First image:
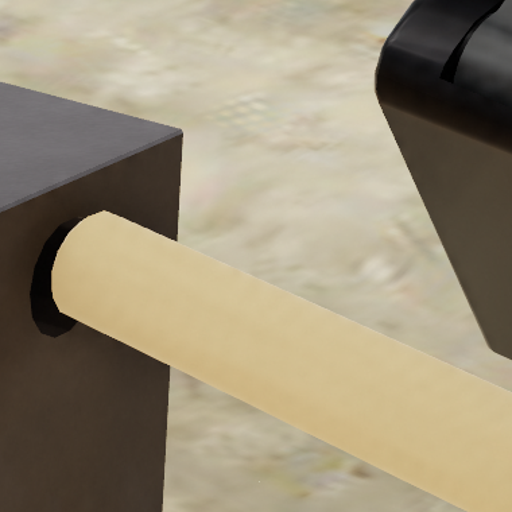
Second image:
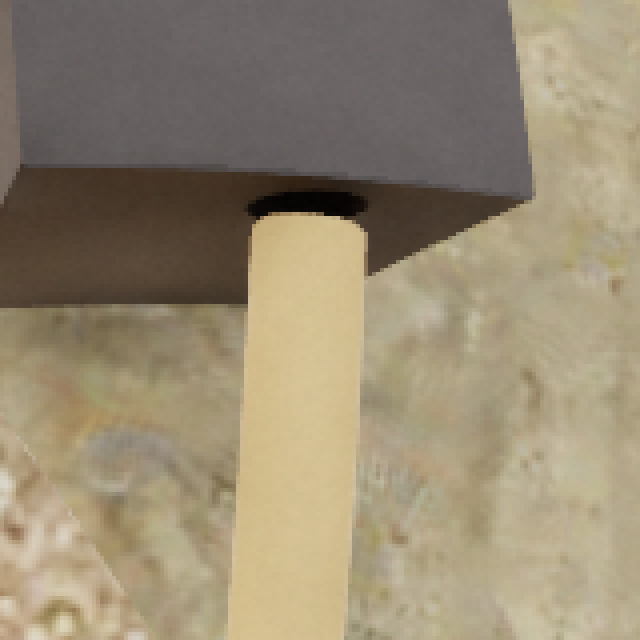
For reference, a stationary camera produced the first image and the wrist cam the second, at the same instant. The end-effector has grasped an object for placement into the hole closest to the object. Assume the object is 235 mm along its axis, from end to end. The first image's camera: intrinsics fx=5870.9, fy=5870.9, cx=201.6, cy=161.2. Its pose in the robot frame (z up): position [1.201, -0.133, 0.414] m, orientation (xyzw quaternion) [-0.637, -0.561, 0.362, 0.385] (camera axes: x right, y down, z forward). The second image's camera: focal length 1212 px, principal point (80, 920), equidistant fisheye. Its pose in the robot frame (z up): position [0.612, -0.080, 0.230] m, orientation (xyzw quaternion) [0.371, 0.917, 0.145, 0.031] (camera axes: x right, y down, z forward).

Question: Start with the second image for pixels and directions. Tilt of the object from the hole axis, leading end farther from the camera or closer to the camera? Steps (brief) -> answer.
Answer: If it were straight, the object would be seen about 75° from end-on
It's seen about 80° from end-on
Its back end leans 80 - 75 = 5° farther from the camera, so its leading end points closer to the camera
Answer: Closer
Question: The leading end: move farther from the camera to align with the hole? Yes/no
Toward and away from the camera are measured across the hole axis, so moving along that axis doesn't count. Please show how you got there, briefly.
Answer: The second image: leading end at (308, 220), hole at (307, 206)
The first image: leading end at (80, 259), hole at (66, 276)
Let g be the gap along the axis, d the offset away from the second image's camera, and s the offset to the right in the second image
s ≈ -0.1 mm
In the second image it looks 1.8 mm out along the axis: 0.96 g + 0.28 d = 1.8
In the first image it looks -2.5 mm across the axis (down is positive): 0.68 d - 0.73 s = -2.5
Solving: g = 3.0 mm, d = -3.8 mm
Answer: Yes
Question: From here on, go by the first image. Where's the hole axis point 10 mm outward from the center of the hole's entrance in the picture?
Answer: (132, 295)
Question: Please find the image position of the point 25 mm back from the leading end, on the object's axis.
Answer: (242, 330)
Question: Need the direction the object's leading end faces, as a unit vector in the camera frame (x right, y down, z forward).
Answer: [-0.80, -0.33, 0.50]
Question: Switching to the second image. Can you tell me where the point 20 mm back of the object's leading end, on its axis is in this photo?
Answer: (307, 376)
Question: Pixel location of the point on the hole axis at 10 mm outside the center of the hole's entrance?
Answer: (314, 280)
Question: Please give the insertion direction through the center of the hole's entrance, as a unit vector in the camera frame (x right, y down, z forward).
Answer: [-0.07, -0.95, -0.29]
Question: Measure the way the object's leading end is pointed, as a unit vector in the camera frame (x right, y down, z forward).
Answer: [-0.01, -0.92, -0.39]
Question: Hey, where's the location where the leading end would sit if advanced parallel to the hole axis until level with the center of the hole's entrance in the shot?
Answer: (306, 199)
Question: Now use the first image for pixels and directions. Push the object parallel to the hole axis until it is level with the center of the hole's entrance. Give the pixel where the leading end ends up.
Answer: (60, 254)
